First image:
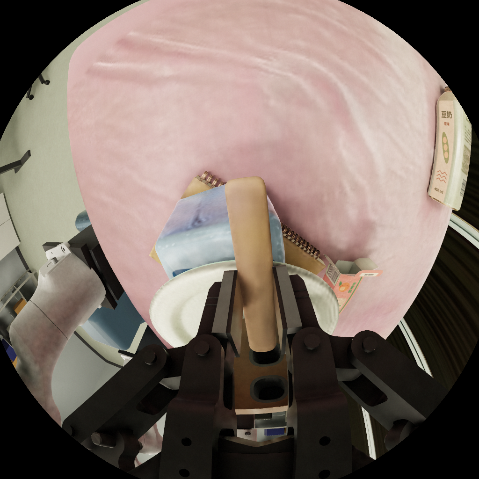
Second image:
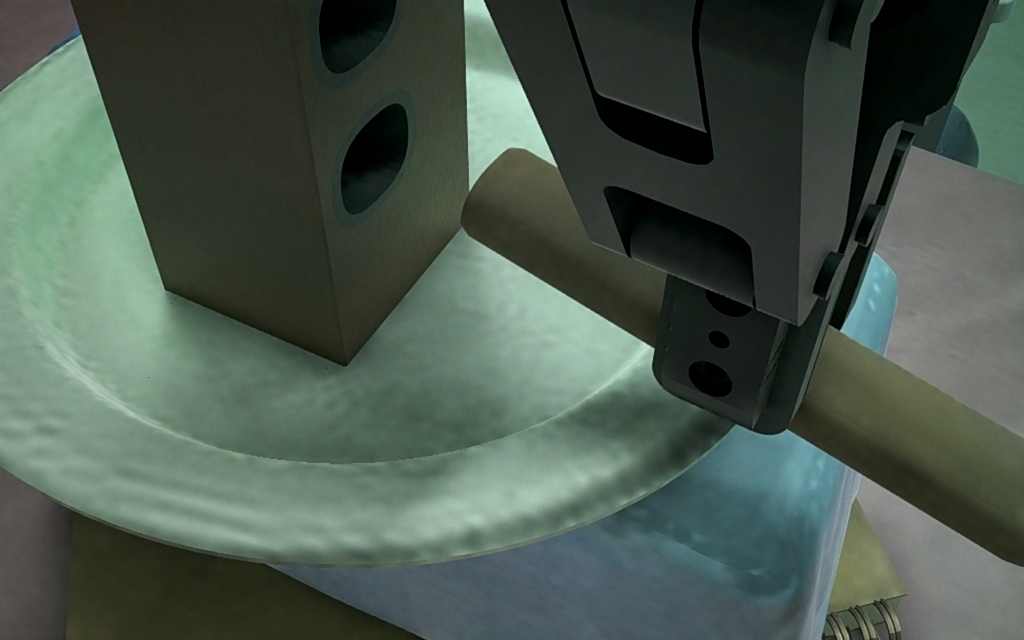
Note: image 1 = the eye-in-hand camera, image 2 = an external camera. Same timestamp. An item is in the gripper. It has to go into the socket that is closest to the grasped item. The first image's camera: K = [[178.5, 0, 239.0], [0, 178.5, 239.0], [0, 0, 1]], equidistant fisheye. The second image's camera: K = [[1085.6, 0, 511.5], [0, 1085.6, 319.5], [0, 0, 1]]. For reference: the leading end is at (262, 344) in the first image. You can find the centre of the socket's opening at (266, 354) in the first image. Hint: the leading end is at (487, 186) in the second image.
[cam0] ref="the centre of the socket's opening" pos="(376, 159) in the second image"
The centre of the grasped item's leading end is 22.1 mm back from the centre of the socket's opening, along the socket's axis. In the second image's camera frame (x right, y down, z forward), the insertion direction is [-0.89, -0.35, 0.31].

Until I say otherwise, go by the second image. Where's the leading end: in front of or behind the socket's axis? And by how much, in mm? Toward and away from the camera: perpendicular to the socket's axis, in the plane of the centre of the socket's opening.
In front, 1.3 mm
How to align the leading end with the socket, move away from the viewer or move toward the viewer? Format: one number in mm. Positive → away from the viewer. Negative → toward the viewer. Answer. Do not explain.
1.3
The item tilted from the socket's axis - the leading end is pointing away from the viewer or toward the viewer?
Toward
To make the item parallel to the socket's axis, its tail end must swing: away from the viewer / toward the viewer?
Toward
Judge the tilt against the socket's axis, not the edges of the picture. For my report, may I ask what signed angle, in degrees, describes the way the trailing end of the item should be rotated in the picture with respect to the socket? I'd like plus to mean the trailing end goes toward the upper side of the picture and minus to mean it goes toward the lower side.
+10.9°
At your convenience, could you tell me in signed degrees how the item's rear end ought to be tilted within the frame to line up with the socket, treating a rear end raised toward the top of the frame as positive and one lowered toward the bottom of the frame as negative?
+10.9°
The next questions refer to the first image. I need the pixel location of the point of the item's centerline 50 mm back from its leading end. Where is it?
(256, 284)
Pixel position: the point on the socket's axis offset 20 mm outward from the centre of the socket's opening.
(263, 343)
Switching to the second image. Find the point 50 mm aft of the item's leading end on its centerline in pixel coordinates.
(750, 342)
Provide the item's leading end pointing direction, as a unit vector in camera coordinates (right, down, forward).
[-0.83, -0.52, 0.20]
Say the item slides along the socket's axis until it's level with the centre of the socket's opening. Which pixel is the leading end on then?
(376, 147)
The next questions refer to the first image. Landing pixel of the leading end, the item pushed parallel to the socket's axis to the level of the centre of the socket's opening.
(266, 356)
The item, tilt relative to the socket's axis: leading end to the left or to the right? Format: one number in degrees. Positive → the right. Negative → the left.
-5.3
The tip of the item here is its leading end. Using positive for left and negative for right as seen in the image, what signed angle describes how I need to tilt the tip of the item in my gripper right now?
-5.3°
